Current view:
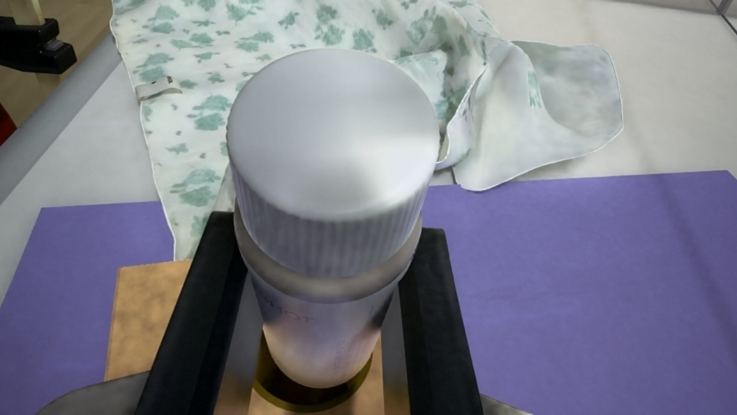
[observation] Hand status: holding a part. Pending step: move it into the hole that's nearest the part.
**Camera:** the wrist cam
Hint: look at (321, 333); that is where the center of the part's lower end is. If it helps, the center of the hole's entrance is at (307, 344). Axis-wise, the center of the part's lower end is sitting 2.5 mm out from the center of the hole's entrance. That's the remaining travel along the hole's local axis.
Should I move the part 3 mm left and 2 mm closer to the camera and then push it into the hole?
No. Swing the part's rear end 14° farther from the camera, pivoting on its bottom. Then make that move, and slide it straight in.
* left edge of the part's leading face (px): (269, 329)
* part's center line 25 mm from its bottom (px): (323, 297)
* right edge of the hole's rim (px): (366, 348)
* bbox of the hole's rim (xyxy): [247, 293, 366, 405]
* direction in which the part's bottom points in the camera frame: [-0.04, 0.54, 0.84]
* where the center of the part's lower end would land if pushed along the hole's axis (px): (320, 338)
